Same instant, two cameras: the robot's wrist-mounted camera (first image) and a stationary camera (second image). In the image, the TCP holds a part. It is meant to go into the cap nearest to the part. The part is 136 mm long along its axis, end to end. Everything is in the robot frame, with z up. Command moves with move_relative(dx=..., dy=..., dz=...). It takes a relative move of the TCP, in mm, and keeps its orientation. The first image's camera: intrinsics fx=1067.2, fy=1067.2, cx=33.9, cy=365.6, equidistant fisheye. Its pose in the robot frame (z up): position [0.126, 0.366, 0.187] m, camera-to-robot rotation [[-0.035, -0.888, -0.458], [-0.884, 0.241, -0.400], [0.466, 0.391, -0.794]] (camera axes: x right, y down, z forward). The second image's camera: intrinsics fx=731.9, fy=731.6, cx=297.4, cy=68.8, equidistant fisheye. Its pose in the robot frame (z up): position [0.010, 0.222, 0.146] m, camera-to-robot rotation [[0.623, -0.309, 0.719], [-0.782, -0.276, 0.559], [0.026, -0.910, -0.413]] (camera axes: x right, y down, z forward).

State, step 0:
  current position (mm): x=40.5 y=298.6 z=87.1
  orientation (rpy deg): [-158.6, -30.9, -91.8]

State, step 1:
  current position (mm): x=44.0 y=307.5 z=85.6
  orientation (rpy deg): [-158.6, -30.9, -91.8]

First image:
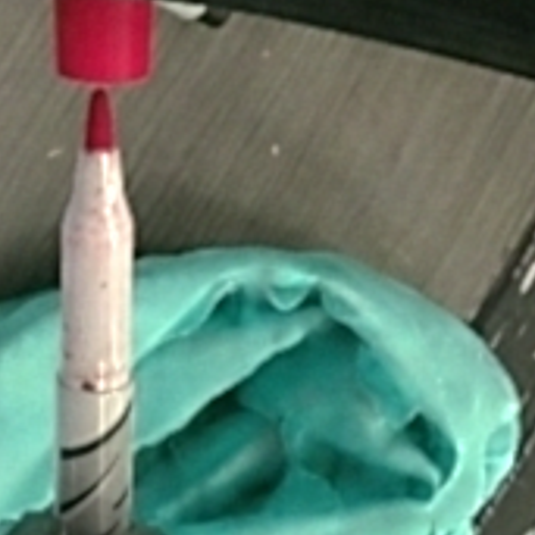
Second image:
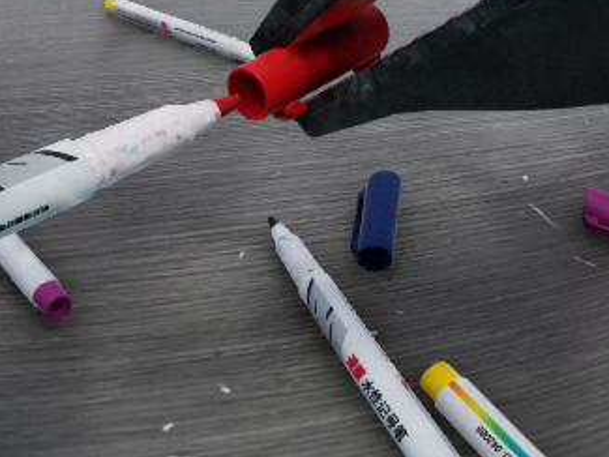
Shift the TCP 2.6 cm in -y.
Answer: move_relative(dx=0.0, dy=-26.0, dz=0.0)

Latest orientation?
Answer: [-158.6, -30.9, -91.8]
